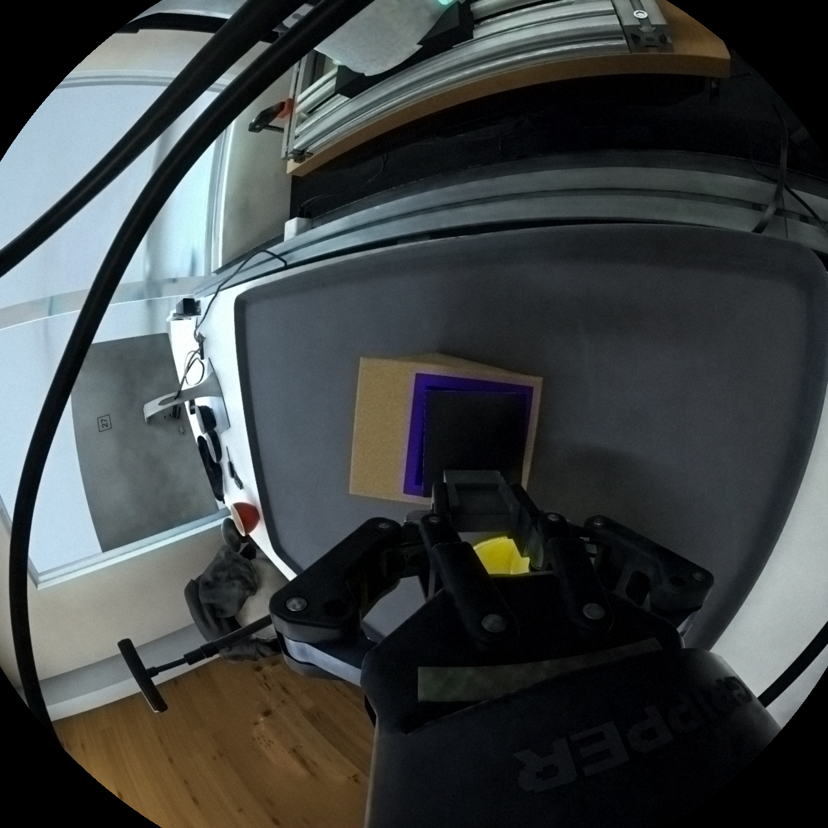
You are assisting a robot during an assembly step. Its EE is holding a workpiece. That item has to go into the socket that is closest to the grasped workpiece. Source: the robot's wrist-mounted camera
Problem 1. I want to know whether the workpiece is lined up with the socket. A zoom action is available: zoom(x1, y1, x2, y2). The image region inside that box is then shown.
zoom(390, 350, 590, 550)
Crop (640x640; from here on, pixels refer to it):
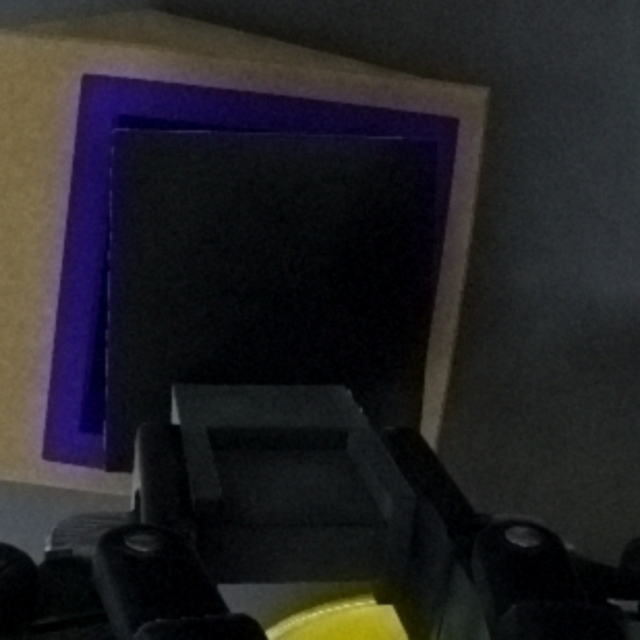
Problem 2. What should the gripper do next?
Swing the workpiece's rear end 3 degrees to the left and 4 degrees toward the top of the picture, pivoting on its leading end. Roll it 5 degrees clockwise, as seen from its rear end. Move the workpiece 2.2 mm to the left and 1.3 mm toward the bottom of the picture. Then push it straight in.
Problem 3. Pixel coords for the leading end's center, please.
(268, 301)
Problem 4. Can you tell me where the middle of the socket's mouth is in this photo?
(250, 295)
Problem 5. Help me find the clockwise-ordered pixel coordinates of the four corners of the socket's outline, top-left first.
(113, 113), (423, 149), (375, 464), (77, 433)
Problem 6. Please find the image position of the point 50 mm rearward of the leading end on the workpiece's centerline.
(323, 392)
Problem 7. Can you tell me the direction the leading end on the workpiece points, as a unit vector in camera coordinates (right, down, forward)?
[0.03, -0.16, 0.99]
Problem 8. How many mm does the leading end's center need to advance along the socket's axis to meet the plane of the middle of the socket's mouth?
Unclear from nearly end-on: about 1 to 23 mm. A look from the side would settle it.
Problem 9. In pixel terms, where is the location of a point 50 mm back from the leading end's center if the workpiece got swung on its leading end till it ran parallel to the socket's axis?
(304, 369)
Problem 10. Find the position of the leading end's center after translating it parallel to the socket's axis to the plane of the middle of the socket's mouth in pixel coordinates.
(261, 288)
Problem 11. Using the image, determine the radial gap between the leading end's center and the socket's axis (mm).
2.6 mm
